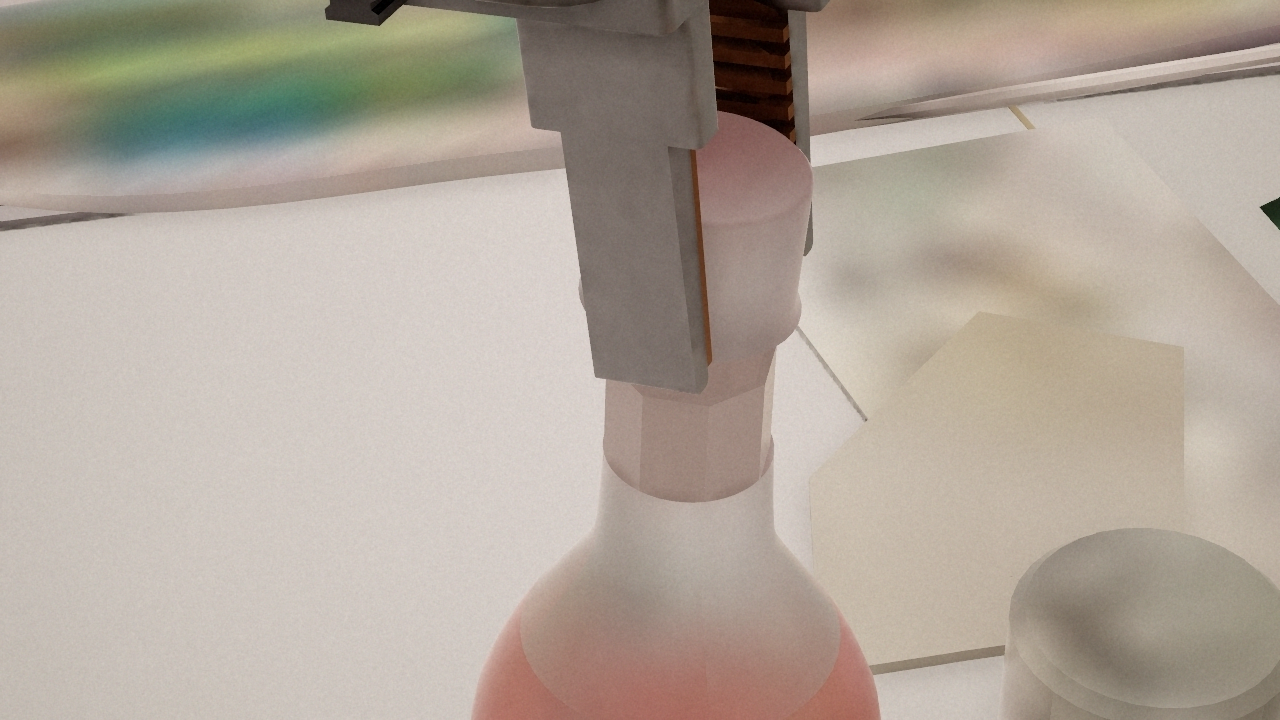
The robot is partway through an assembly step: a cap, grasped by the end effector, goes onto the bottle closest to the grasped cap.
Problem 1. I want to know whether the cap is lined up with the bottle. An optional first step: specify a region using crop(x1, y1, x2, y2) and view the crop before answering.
crop(480, 140, 830, 490)
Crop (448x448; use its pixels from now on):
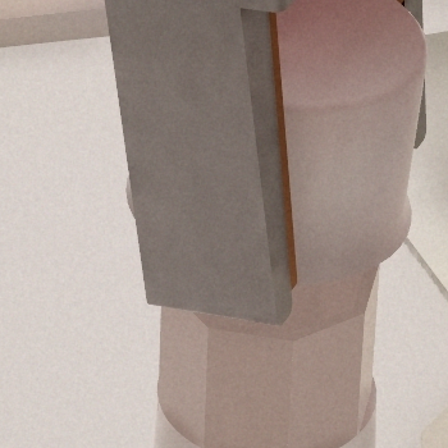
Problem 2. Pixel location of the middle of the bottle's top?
[272, 271]
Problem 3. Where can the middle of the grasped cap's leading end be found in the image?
[269, 200]
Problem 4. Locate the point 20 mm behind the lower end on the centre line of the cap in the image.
[289, 47]
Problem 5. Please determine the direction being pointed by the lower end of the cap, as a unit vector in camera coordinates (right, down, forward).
[-0.10, 0.81, 0.58]
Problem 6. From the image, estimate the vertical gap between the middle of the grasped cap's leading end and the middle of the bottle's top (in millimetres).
8.2 mm
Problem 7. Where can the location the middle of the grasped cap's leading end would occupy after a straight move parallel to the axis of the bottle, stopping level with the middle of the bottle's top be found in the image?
[266, 258]
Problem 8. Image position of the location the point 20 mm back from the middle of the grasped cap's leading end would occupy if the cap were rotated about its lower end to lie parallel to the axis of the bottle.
[276, 52]
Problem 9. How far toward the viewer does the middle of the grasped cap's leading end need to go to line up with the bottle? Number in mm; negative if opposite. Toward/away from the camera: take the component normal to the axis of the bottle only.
+2.2
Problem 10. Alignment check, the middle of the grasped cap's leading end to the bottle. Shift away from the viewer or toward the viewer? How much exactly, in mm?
toward, 2.2 mm
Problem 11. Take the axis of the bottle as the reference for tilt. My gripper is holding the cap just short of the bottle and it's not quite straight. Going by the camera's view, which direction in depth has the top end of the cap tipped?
Away from the camera
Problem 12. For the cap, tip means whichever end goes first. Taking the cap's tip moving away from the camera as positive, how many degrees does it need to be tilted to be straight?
3°
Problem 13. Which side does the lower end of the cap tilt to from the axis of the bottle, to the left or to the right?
left
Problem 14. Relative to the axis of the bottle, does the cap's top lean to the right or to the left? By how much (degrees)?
right, 4°
